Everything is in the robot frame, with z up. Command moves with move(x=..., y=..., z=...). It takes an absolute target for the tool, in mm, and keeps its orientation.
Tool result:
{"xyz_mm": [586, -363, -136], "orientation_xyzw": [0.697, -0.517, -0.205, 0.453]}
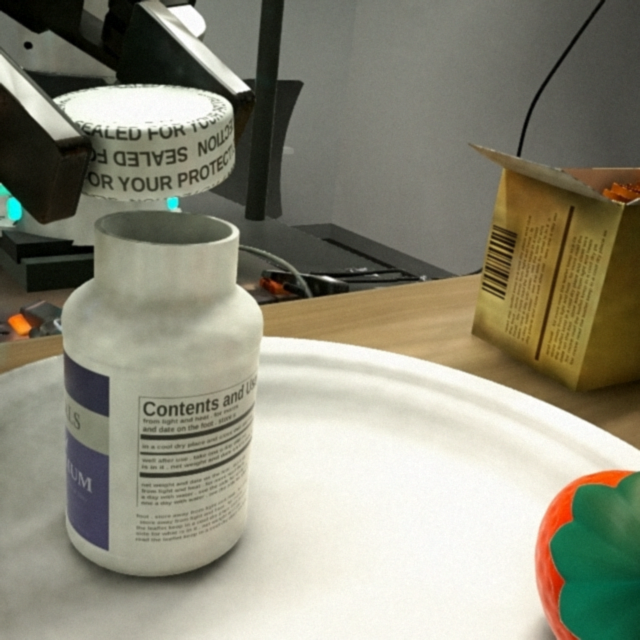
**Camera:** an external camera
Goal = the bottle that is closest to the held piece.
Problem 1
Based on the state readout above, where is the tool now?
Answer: [586, -363, -136]
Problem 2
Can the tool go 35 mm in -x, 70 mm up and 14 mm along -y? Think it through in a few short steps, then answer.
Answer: Now at [586, -363, -136]
Move by [-35, -14, 70]
x: 586 - 35 = 551
y: -363 - 14 = -377
z: -136 + 70 = -66
So: move(x=551, y=-377, z=-66)
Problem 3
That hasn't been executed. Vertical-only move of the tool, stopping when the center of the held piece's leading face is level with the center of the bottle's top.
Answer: move(x=586, y=-363, z=-147)
